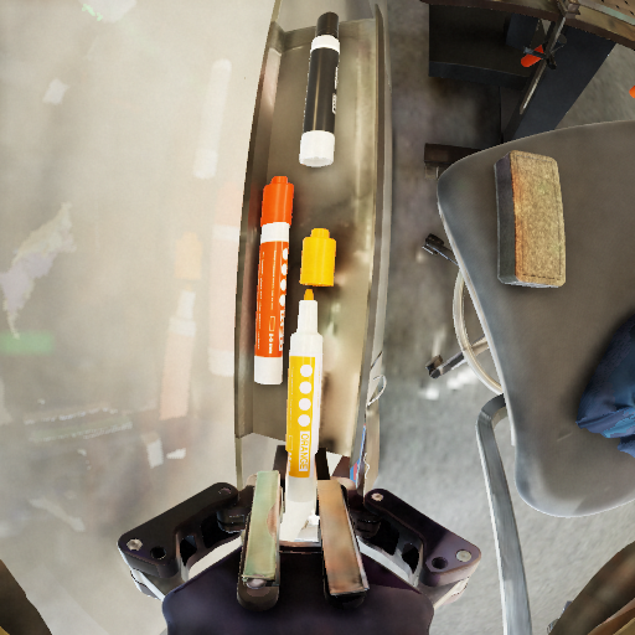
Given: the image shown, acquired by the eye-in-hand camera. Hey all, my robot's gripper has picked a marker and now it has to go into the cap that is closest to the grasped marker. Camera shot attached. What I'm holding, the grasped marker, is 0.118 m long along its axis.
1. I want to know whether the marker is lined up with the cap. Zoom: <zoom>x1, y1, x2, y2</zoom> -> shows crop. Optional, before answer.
<zoom>240, 240, 370, 370</zoom>
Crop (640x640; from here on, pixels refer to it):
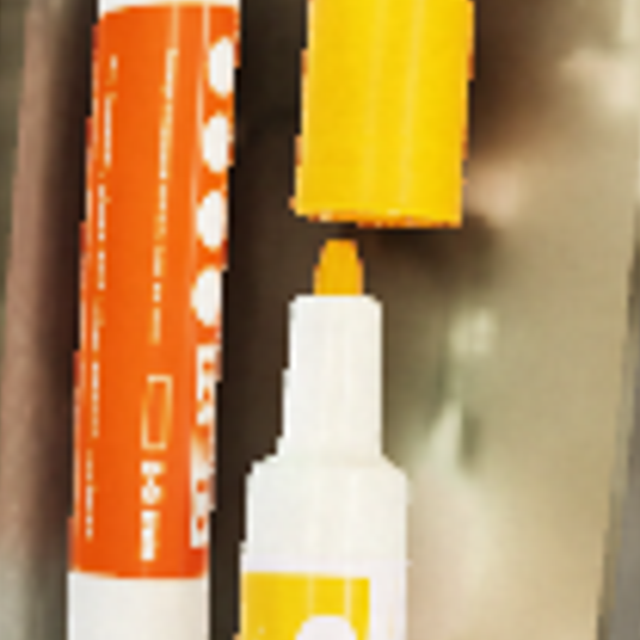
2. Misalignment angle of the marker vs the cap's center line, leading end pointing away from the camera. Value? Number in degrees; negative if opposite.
9
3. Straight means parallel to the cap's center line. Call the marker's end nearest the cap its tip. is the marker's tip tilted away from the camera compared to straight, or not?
yes
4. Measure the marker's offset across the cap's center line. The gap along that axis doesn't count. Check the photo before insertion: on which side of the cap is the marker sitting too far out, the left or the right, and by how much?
The left, 4 mm
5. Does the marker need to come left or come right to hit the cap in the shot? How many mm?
Right, 4 mm
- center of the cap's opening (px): [376, 218]
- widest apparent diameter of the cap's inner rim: 128 px
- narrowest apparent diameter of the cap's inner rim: 9 px
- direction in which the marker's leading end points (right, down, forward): [0.04, -0.99, 0.12]
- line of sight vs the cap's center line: 86 deg
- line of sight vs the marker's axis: 78 deg
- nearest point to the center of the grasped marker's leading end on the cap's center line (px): [374, 246]
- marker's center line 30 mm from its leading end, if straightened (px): [321, 519]
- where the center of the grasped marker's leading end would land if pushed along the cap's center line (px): [342, 216]
